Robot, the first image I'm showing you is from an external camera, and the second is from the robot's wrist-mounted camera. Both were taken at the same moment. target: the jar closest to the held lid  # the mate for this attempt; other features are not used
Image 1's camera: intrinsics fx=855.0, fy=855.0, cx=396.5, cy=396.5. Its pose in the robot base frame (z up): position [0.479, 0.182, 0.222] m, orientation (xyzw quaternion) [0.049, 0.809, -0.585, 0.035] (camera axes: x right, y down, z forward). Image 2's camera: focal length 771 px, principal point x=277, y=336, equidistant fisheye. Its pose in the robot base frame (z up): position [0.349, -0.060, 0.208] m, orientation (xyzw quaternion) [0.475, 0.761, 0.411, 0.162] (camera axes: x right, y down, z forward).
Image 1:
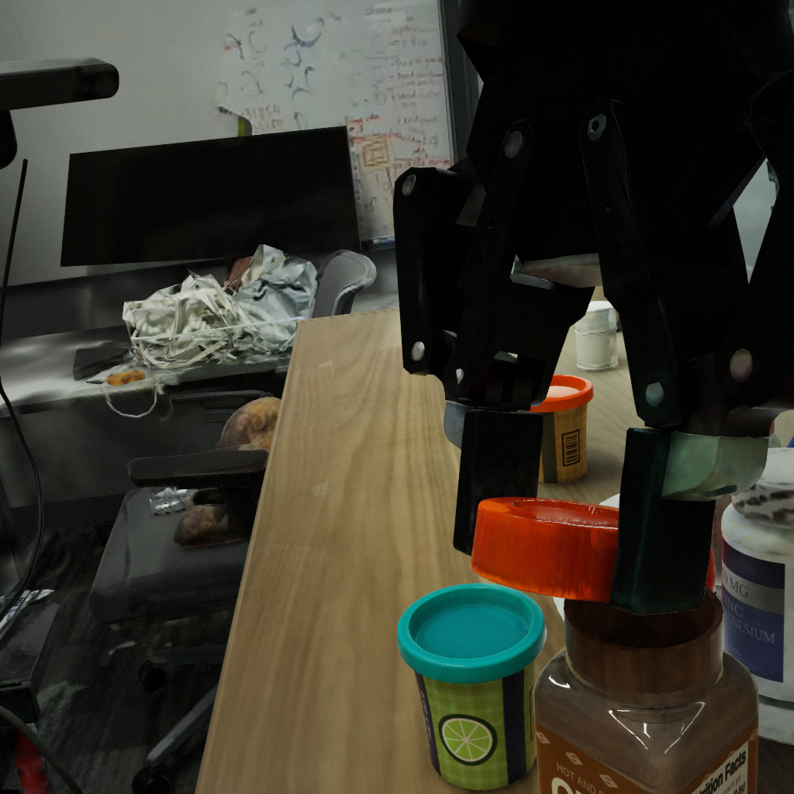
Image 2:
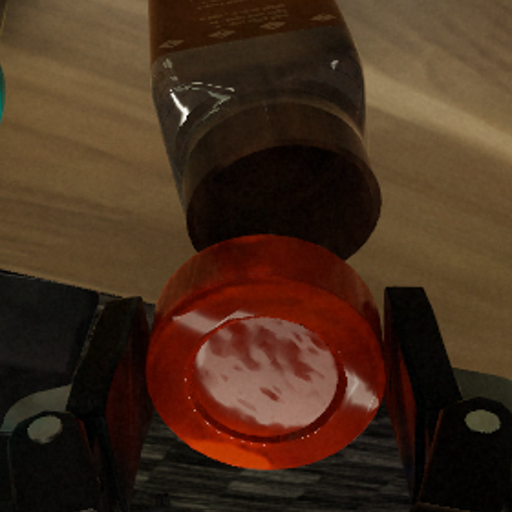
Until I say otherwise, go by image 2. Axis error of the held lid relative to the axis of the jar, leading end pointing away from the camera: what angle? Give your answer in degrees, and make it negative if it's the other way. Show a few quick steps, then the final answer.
If it were straight, the held lid would be seen about 52° from end-on
It's seen about 33° from end-on
Its back end leans 52 - 33 = 19° closer to the camera, so its leading end points farther from the camera
Answer: 19

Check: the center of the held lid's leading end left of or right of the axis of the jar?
left

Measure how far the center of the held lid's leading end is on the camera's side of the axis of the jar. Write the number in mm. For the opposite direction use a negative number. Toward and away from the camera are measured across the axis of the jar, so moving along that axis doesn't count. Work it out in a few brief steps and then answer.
Image 2: leading end at x=267, y=336, jar at x=285, y=216
Image 1: leading end at x=565, y=576, jar at x=641, y=605
Let g be the gap along the axis, d the offset away from image 2's camera, and s the offset to the right in image 2
s ≈ -7.9 mm
In image 2 it looks 21.8 mm out along the axis: 0.69 g + 0.72 d + 0.03 s = 21.8
In image 1 it looks 5.9 mm out along the axis: 0.84 g - 0.44 d - 0.32 s = 5.9
Solving: g = 13.3 mm, d = 17.8 mm
Answer: -17.8
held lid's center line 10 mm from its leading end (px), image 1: x=569, y=533
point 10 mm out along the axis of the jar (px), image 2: x=294, y=254
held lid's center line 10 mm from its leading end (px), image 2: x=266, y=366
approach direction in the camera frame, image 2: [-0.14, -0.78, 0.61]
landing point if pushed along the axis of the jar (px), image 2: x=258, y=286
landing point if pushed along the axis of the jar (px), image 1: x=568, y=626
